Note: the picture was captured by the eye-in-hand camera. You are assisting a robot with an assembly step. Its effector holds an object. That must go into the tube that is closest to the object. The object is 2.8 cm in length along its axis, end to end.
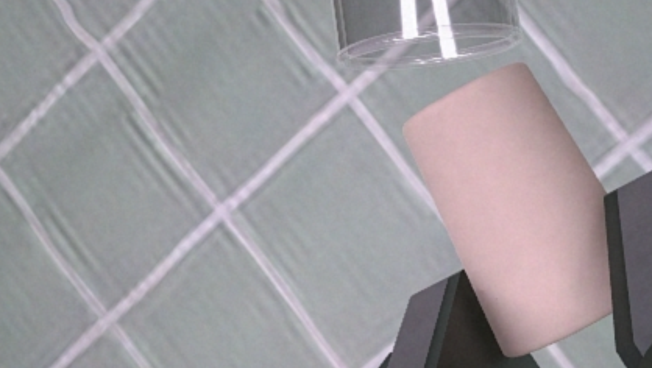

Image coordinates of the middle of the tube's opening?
(431, 54)
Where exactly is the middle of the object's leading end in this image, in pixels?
(462, 94)
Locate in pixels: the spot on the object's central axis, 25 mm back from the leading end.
(570, 295)
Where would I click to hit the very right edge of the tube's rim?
(512, 43)
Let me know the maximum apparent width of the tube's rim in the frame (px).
163 px
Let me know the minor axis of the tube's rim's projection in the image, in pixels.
23 px
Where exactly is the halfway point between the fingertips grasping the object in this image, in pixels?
(580, 328)
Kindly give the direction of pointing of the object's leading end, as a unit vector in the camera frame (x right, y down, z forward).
[-0.47, -0.88, -0.01]
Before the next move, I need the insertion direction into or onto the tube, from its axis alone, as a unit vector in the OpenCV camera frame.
[-0.13, -0.99, -0.02]
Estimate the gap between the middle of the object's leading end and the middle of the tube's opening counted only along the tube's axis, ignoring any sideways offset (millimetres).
4.1 mm
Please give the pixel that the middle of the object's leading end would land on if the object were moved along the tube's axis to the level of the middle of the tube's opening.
(456, 56)
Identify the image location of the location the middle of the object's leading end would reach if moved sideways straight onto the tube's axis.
(436, 93)
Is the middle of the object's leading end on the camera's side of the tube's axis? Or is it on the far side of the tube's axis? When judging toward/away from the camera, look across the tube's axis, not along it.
Far side
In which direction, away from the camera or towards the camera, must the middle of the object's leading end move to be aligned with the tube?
Towards
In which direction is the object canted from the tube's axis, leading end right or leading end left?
Left
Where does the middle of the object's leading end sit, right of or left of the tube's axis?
Right
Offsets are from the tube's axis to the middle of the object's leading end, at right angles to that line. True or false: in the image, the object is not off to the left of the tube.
True
